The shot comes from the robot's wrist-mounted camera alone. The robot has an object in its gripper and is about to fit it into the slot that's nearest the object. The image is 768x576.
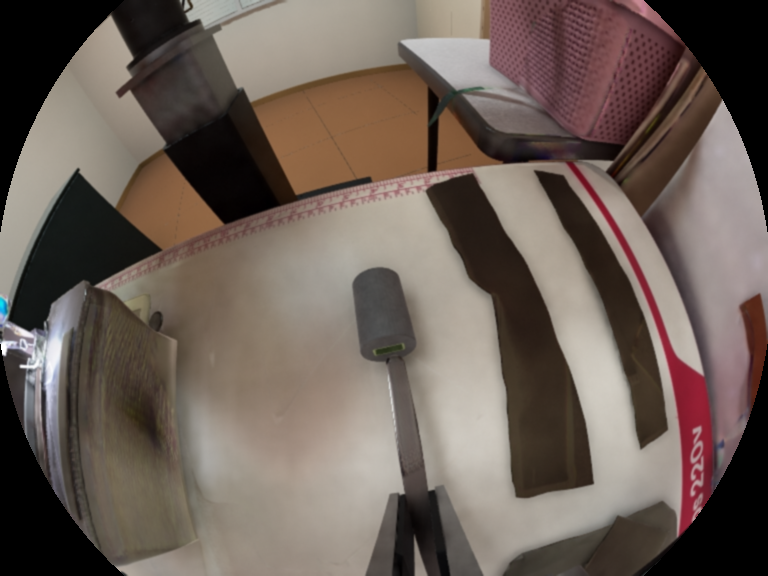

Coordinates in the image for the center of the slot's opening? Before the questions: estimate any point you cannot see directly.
(389, 349)
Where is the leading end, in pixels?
(393, 354)
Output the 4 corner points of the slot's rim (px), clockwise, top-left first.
(374, 349), (402, 343), (403, 349), (376, 355)
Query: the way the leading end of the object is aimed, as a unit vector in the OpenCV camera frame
[-0.14, -0.76, 0.64]
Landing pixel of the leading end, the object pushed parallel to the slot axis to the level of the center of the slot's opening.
(392, 350)
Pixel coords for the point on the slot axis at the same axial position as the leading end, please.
(389, 354)
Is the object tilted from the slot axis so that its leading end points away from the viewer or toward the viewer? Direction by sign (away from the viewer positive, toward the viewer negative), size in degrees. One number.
0
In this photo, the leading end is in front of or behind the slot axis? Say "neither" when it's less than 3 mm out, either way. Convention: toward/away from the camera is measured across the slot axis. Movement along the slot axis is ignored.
neither
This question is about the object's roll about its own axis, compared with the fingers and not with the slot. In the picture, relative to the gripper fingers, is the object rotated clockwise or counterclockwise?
It's rotated clockwise.
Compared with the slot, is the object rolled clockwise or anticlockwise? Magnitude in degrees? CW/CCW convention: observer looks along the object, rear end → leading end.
clockwise, 8°
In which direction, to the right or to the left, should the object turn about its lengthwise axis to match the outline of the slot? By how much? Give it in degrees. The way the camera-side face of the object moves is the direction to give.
left, 8°
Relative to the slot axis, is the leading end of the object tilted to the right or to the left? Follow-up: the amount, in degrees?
right, 1°
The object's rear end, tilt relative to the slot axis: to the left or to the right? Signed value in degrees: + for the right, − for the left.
-1
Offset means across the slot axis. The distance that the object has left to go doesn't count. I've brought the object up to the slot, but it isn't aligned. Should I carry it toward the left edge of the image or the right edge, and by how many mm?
The left edge, 2 mm
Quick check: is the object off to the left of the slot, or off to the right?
It's off to the right.
